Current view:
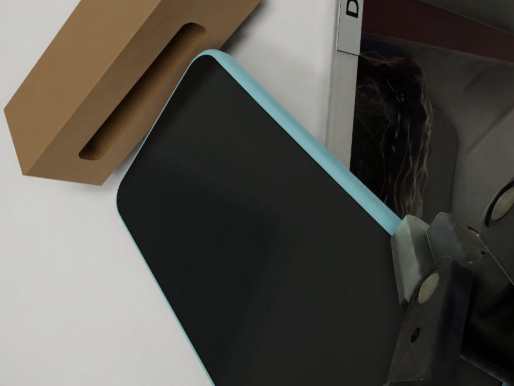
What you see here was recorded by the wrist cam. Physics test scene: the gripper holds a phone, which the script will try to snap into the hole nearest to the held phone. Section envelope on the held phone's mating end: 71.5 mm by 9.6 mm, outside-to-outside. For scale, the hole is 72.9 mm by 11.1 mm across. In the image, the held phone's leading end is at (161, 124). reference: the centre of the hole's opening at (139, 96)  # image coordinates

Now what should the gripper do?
Tilt the phone's rear end 7.3° left and 12.3° away from the camera, pivoting on its leading end. Move the phone 0.29 cm left and 0.19 cm toward the camera. Then guide it straight in.

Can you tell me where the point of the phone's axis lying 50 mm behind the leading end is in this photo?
(226, 211)

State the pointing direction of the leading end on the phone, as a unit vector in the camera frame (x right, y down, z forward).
[-0.49, -0.54, 0.69]

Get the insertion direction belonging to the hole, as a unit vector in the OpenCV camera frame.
[-0.42, -0.73, 0.55]

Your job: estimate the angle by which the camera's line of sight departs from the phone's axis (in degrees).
41.2°

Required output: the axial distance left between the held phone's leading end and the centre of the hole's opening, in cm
1.48 cm

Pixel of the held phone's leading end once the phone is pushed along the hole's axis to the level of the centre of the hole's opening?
(148, 96)

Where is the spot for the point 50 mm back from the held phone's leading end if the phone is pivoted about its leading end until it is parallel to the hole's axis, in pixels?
(216, 238)

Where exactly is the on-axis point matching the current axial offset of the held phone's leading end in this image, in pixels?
(152, 125)
